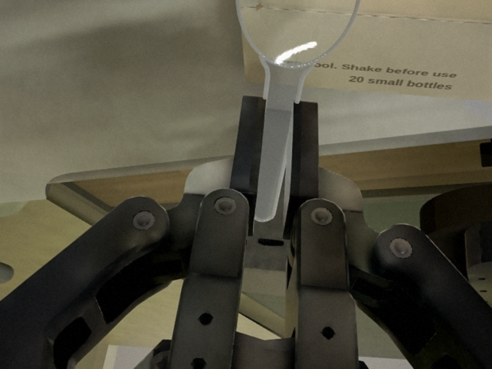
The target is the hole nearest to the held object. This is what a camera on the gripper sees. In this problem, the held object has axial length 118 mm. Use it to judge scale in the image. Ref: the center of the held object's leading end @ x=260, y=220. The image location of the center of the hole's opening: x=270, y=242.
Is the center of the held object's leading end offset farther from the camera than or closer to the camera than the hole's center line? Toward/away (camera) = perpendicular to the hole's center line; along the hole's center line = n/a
Farther
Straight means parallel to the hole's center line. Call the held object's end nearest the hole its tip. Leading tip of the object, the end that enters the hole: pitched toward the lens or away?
Toward the lens
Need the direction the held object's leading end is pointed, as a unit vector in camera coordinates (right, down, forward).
[-0.07, 0.59, 0.80]
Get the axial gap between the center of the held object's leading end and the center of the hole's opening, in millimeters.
17 mm
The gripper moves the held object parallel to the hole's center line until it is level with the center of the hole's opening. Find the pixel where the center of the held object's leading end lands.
x=258, y=235
